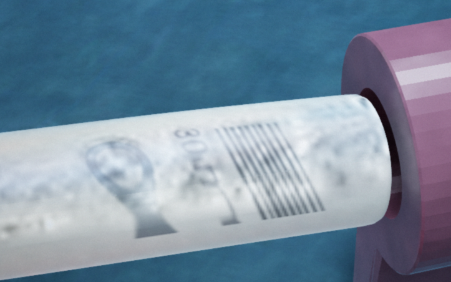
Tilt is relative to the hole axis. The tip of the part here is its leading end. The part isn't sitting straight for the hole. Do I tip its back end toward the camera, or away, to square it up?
Away
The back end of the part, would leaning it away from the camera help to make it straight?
Yes
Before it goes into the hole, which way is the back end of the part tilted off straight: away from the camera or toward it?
The back end is tilted 4° toward the camera.
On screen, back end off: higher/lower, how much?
Higher, 3°
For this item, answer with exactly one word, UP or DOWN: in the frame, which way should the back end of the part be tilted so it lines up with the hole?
DOWN
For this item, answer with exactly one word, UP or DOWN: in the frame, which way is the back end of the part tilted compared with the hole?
UP
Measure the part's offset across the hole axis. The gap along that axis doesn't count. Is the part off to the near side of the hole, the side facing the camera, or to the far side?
near
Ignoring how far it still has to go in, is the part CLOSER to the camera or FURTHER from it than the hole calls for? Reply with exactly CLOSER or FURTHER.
CLOSER
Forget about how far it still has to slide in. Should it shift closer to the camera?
No
